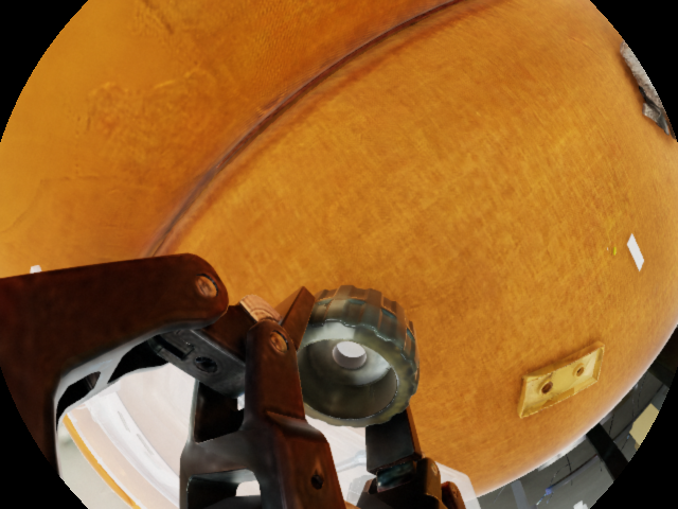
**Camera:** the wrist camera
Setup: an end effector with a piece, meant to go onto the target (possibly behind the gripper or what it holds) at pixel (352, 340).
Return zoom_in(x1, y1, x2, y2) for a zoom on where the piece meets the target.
zoom_in(230, 190, 440, 400)
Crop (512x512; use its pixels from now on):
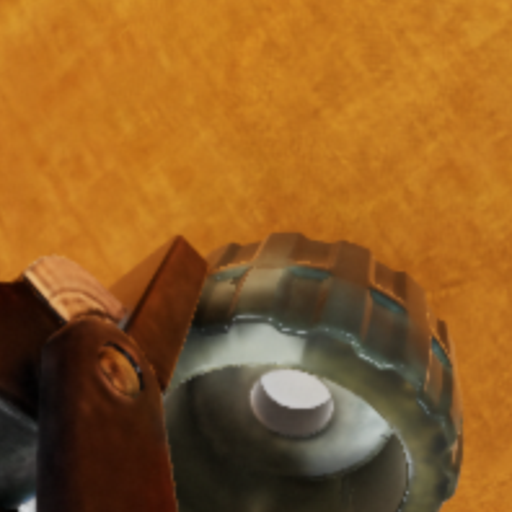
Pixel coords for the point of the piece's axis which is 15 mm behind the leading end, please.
[286, 421]
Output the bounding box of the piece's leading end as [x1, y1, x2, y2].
[152, 229, 456, 486]
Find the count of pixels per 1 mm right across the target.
5.0
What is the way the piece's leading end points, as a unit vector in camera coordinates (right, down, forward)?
[0.19, -0.21, 0.96]
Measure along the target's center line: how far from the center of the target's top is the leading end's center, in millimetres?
2 mm
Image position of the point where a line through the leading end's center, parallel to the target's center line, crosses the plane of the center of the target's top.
[300, 370]
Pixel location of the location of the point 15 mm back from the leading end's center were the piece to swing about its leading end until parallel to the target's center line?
[286, 415]
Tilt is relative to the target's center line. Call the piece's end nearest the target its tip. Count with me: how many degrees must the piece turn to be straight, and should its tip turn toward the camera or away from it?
4 degrees, away from the camera.
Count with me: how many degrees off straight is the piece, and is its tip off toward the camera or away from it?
4 degrees, toward the camera.
